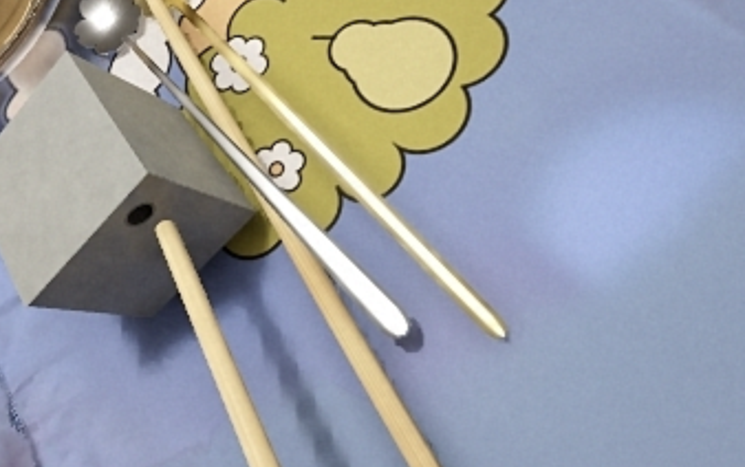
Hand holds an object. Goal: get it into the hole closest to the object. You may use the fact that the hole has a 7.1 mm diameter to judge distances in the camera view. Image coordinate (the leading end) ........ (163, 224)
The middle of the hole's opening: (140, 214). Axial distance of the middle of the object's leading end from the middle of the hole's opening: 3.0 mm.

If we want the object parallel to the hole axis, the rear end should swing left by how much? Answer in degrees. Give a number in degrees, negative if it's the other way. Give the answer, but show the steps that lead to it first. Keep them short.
Leading end at (163, 224)
50 mm back along its center line: (238, 403)
If it were straight, that would be at (268, 387)
The difference has a component of 34.0 px left
At about 4.58 px/mm, that's 34.0 / 4.58 = 7.4 mm
Its rear end leans asin(7.4 / 50) = 9° that way, so its leading end points right
So: -9
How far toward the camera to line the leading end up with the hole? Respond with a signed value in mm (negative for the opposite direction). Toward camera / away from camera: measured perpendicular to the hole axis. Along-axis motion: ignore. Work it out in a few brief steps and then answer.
Leading end at (163, 224), hole at (140, 214)
Gap along the axis ≈ 3.0 mm
Pushed straight in, it lands at (158, 216)
Its miss has a component of 11.2 px away from the camera
Scale that way ≈ 2.13 px/mm
Offset = 11.2 / 2.13 = 5.3 mm
So: 5.3
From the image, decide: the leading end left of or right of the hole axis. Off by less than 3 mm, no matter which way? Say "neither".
Right
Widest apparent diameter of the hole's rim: 28 px
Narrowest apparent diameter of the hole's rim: 16 px
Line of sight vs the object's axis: 58°
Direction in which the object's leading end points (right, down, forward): [-0.37, -0.76, 0.53]
